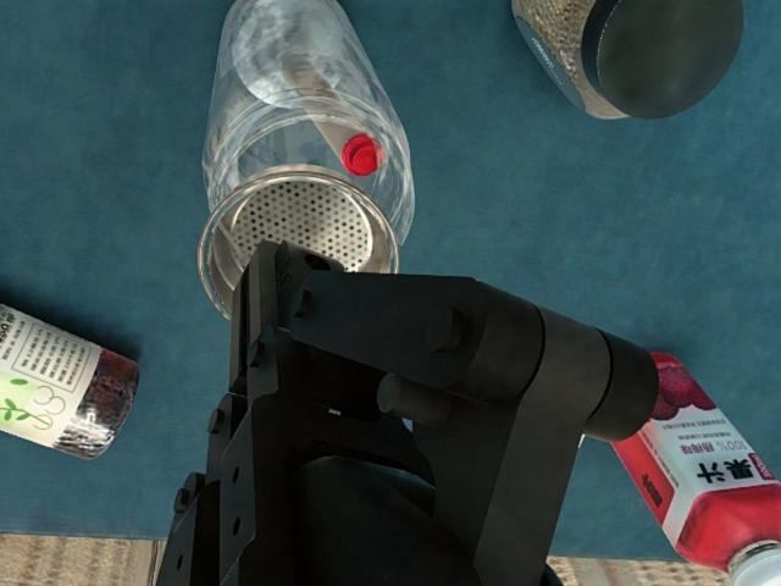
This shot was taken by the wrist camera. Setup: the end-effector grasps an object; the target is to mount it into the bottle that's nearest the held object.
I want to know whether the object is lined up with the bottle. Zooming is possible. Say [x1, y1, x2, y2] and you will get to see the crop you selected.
[50, 40, 440, 430]
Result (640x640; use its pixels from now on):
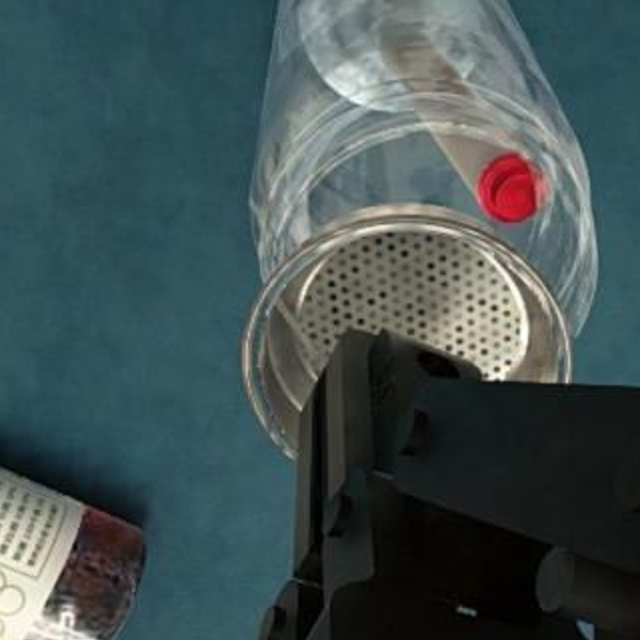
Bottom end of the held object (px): (410,330)
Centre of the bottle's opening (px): (434,280)
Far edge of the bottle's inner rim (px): (451,406)
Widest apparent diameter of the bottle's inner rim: 303 px
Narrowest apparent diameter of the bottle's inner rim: 272 px
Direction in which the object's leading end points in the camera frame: [-0.10, -0.52, 0.85]
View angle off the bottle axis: 27 degrees
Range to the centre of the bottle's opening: 20.3 cm
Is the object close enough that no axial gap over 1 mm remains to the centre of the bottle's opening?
No
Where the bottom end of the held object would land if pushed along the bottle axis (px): (405,286)
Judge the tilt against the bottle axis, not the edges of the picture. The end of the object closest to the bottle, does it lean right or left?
It leans right.
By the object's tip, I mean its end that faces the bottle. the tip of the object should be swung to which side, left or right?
left
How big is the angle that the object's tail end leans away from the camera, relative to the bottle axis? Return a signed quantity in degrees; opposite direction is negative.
-2
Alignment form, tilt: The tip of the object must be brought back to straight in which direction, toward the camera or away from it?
The tip must be brought back 2° toward the camera.
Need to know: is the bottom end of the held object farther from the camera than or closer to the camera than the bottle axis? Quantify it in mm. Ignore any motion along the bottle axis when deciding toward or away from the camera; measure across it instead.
0.5 mm farther
